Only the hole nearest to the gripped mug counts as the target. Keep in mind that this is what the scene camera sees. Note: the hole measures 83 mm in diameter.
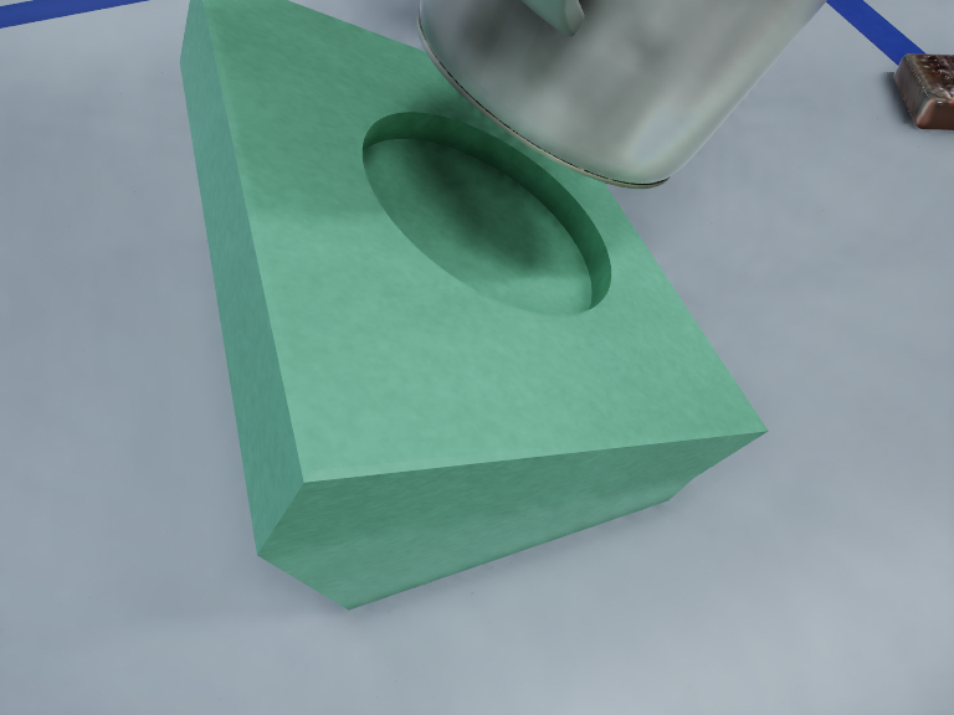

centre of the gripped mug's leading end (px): [551, 92]
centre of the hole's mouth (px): [497, 205]
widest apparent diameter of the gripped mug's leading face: 300 px
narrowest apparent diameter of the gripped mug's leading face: 99 px
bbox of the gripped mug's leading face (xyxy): [414, 4, 669, 190]
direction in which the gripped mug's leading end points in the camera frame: [-0.45, 0.60, 0.66]
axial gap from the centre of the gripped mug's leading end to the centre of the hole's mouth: 33.7 mm
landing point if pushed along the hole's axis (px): [487, 192]
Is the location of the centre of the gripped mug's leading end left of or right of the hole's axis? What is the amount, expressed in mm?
left, 4.6 mm
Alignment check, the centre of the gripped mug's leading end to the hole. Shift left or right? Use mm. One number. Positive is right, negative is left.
4.6
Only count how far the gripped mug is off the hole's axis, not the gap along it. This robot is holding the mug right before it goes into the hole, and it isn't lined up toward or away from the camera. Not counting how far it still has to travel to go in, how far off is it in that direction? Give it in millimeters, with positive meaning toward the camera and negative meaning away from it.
-3.1 mm
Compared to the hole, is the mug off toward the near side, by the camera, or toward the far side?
Toward the far side, 3.1 mm.
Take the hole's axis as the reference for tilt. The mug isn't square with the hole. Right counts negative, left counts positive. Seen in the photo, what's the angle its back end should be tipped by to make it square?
-2°
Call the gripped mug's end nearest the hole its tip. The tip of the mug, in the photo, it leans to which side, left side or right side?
right
